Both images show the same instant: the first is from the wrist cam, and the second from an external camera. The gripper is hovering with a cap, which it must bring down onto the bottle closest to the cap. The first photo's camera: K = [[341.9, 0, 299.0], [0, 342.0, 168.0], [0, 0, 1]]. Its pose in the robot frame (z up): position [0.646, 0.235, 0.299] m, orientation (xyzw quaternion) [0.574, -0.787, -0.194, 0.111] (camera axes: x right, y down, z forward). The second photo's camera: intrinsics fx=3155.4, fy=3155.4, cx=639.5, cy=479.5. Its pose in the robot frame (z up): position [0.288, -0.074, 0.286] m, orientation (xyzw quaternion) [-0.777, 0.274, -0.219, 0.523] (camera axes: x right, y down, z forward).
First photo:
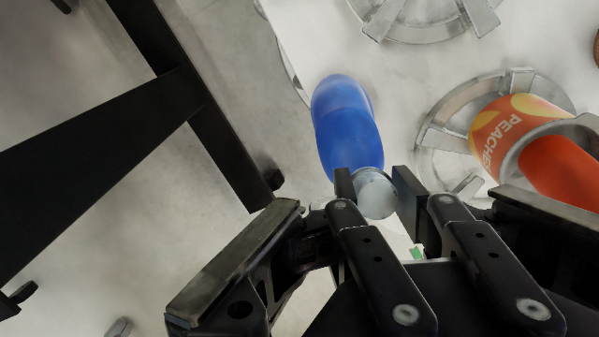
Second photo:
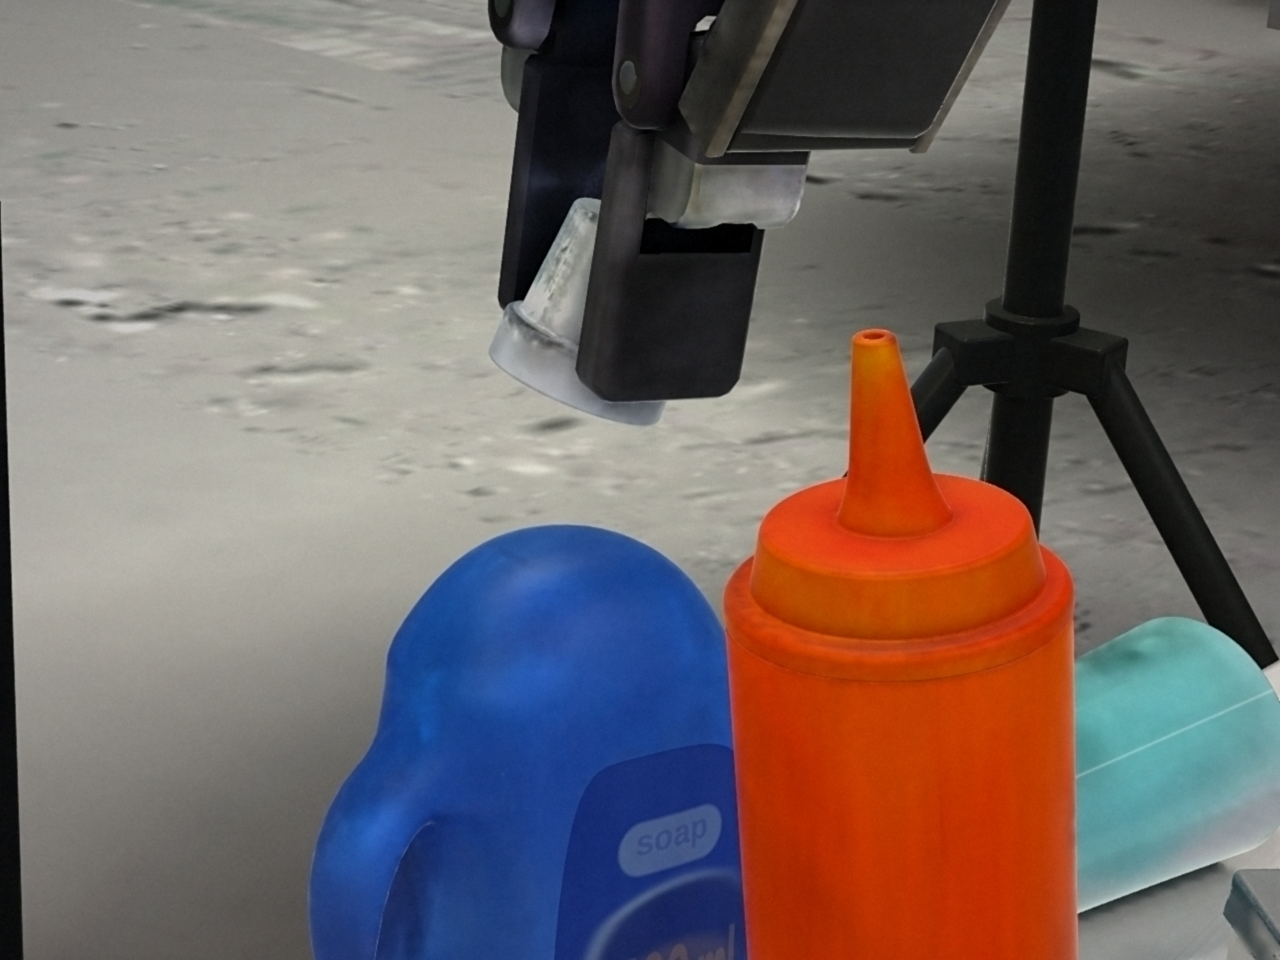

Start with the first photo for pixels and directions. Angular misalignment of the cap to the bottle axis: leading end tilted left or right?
left

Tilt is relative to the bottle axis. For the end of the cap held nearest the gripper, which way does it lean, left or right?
right

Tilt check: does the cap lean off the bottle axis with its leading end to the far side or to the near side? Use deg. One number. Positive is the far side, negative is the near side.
18.8

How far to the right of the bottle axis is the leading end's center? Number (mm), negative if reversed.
3.9

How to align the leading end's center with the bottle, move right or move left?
left
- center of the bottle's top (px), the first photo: (355, 170)
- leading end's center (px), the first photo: (367, 190)
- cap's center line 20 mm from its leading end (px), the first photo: (375, 198)
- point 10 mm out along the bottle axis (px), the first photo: (356, 178)
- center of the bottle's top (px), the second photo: (554, 539)
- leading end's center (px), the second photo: (573, 386)
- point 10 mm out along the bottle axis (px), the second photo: (557, 472)
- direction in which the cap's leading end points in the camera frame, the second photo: [-0.38, 0.89, 0.24]
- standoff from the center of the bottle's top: 24.2 mm
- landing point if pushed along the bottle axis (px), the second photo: (565, 549)
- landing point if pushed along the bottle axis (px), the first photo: (362, 170)

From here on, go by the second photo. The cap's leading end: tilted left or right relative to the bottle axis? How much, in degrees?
left, 19.3°

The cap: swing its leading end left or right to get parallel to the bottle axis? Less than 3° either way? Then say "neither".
right
